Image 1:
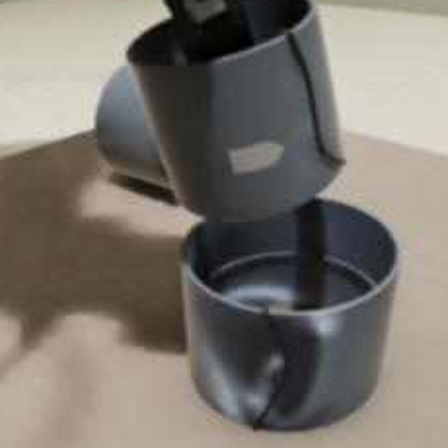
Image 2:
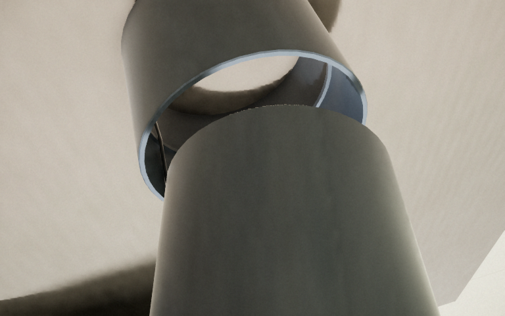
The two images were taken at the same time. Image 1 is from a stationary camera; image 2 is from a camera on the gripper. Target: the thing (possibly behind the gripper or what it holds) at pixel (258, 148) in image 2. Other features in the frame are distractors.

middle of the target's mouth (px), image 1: x=291, y=245
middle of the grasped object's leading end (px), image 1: x=260, y=168
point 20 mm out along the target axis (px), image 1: x=292, y=201
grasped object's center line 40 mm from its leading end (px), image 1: x=235, y=78
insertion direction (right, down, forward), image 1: [0.07, 0.95, 0.29]
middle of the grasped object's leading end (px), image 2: x=279, y=187
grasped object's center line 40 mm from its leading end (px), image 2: x=290, y=307
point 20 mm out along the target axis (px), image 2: x=273, y=188
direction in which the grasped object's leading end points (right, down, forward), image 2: [-0.03, -0.73, 0.68]
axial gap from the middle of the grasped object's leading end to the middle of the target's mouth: 30 mm
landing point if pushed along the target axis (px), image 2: x=253, y=120
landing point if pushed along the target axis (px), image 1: x=260, y=233
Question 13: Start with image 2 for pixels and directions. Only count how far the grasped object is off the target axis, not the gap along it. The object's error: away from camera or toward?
Toward the camera.
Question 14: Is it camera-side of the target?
Yes.
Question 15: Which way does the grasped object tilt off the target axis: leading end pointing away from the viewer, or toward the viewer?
away
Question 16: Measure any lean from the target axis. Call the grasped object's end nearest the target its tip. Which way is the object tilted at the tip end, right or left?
Right
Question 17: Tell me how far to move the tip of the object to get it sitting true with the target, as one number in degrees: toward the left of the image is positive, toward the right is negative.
13°
